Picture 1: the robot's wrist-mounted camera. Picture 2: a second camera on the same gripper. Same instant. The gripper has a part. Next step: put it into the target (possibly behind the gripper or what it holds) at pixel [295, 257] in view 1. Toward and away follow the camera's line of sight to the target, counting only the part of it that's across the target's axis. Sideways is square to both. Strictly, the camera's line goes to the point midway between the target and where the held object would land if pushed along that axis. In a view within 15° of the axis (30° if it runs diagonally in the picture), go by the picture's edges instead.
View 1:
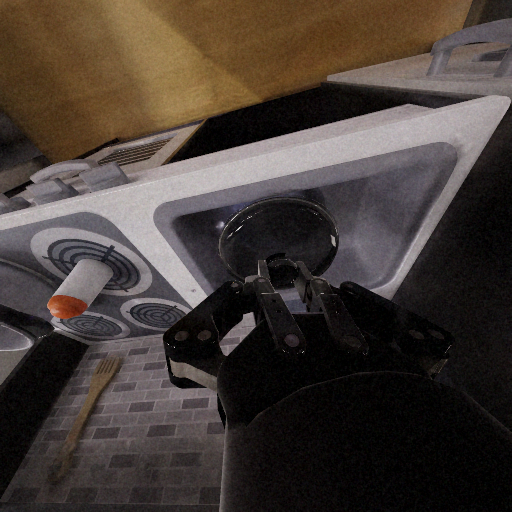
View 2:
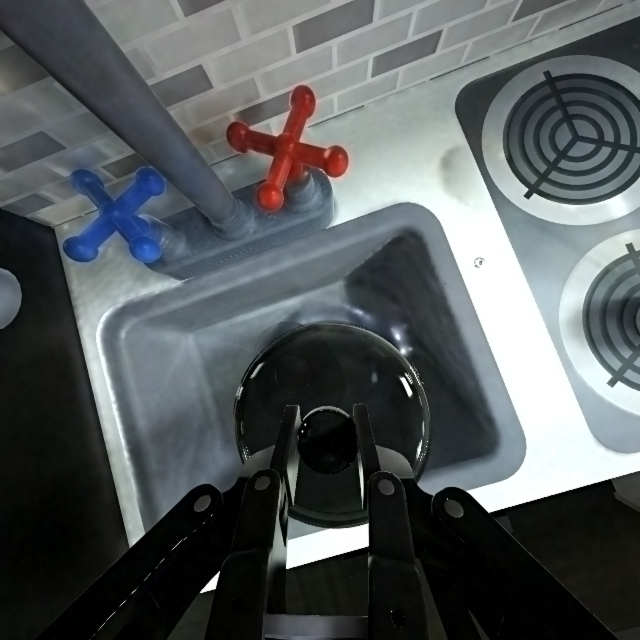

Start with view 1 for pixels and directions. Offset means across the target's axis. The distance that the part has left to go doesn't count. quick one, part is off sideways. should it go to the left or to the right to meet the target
to the right
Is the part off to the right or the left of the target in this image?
The left
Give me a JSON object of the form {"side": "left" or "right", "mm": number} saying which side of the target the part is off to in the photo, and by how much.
{"side": "left", "mm": 17.6}
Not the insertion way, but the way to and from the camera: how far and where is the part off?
27.4 mm too close to the camera
